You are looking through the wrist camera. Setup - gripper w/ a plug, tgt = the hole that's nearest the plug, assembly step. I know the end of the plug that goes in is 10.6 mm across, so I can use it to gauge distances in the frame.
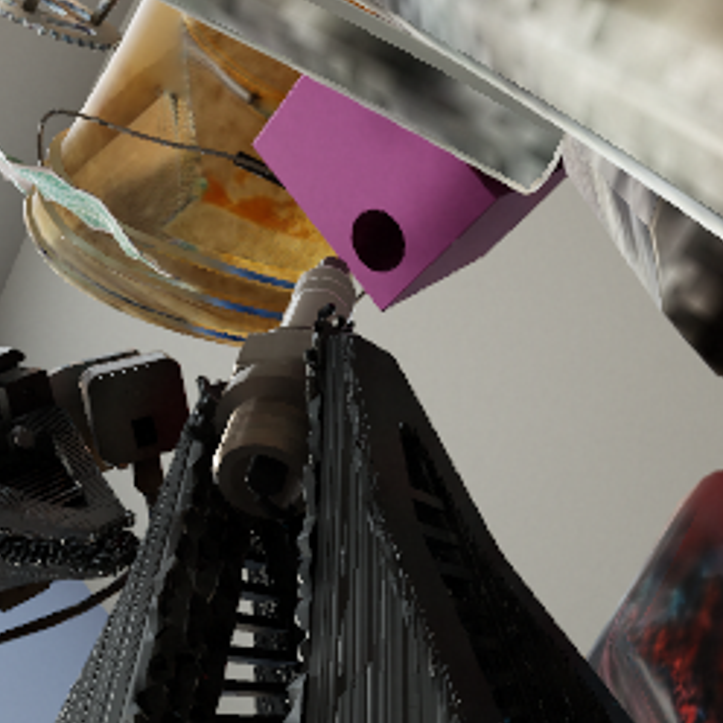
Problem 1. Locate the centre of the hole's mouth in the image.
(377, 241)
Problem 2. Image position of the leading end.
(333, 269)
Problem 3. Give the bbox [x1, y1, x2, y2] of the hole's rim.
[351, 209, 404, 272]
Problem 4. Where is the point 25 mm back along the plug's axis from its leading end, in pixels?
(309, 345)
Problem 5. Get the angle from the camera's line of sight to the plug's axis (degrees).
29°
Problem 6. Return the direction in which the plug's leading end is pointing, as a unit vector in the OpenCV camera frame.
[0.23, -0.45, 0.86]
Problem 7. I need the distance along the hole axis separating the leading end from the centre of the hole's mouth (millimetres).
11 mm
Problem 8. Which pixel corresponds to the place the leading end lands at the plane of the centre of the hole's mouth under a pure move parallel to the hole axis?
(368, 254)
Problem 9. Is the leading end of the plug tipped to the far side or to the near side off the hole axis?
Far side
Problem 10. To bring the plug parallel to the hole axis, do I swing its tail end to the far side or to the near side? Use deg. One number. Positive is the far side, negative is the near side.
21
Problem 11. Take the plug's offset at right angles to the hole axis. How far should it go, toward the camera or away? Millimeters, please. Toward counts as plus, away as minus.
+3 mm
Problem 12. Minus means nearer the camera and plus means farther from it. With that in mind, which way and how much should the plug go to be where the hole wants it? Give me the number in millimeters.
-3 mm
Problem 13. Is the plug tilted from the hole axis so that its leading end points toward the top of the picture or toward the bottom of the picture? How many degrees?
Up, 22°
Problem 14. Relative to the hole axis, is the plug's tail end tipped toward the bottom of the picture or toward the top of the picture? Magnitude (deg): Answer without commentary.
Down, 22°
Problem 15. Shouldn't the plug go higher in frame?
Yes
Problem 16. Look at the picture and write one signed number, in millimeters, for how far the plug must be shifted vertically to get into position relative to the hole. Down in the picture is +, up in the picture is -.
-2 mm
